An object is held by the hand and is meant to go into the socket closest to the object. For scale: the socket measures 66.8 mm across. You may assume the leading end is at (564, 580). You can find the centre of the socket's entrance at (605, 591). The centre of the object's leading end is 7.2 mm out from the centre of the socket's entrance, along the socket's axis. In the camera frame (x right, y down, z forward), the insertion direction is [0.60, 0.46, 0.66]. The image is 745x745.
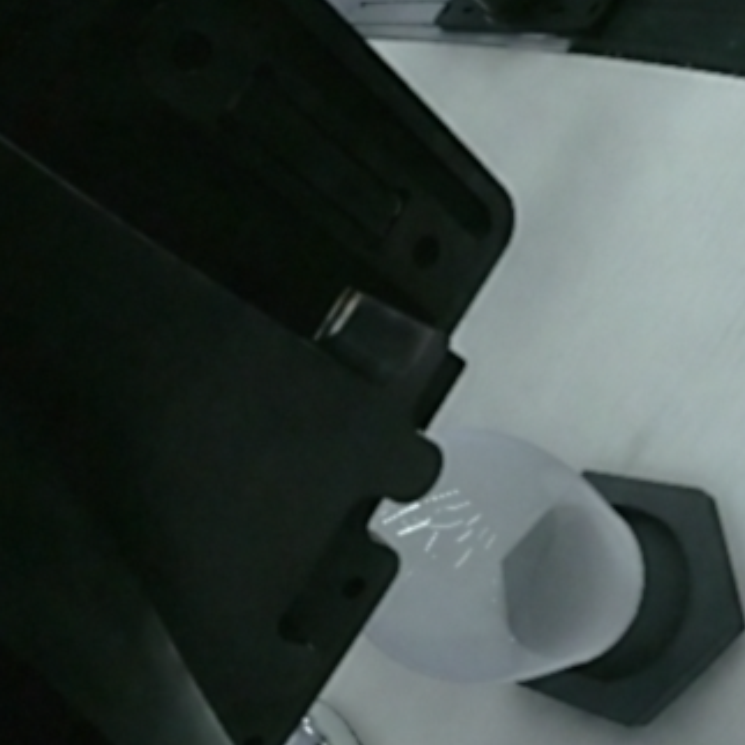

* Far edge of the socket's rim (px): (534, 568)
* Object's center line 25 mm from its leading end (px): (529, 571)
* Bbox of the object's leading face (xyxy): [492, 499, 643, 664]
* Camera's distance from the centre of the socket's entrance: 26.6 cm
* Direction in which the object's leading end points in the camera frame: [0.56, 0.43, 0.71]
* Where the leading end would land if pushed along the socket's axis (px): (574, 584)
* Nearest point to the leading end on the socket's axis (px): (595, 588)
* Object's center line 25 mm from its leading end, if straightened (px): (526, 568)
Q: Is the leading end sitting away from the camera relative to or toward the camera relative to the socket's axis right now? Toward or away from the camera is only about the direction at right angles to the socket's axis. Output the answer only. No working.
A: Away
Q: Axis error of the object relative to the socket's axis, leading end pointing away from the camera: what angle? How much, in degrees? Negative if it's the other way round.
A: 4
